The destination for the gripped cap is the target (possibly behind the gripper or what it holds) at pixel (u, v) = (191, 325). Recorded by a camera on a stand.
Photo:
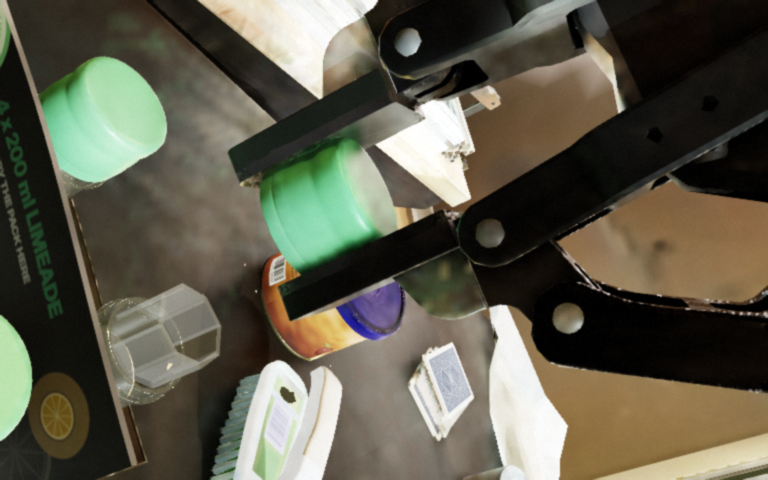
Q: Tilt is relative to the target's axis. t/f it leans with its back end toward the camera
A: false
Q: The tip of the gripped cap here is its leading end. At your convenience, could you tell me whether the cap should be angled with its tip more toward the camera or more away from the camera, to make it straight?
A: Away
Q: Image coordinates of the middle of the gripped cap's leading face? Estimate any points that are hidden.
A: [294, 225]
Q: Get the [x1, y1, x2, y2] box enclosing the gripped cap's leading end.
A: [258, 170, 327, 280]
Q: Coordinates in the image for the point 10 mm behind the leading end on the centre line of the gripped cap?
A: [335, 206]
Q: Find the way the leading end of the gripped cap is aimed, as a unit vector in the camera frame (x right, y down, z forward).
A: [-0.87, 0.38, 0.30]
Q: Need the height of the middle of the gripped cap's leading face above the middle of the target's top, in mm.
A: 34.2
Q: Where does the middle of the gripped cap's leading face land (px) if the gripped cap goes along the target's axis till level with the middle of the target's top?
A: [175, 282]
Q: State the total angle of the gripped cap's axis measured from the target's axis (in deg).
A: 4
